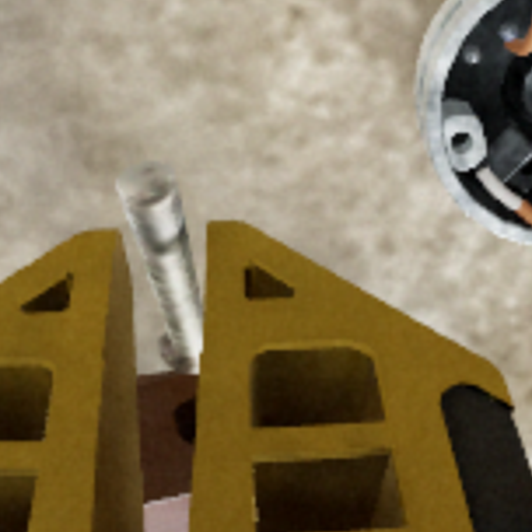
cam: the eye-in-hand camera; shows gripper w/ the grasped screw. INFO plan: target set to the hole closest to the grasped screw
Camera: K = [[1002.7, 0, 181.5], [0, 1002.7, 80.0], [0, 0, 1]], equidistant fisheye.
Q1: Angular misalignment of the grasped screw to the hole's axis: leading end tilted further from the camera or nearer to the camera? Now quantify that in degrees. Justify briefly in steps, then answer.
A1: Leading end at (193, 350)
50 mm back along its center line: (161, 235)
If it were straight, that would be at (139, 128)
The difference has a component of 99.0 px nearer to the camera
At about 7.57 px/mm, that's 99.0 / 7.57 = 13.1 mm
Its rear end leans asin(13.1 / 50) = 15° that way, so its leading end points further from the camera
Answer: 15° further
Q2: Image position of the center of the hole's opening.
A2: (209, 419)
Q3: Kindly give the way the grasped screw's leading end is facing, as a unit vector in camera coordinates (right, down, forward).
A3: [0.07, 0.48, 0.88]
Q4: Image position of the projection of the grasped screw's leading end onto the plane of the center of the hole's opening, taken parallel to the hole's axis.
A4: (212, 430)
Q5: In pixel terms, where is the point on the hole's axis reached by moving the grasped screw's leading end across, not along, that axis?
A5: (189, 338)
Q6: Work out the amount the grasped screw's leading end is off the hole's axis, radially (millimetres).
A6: 2.1
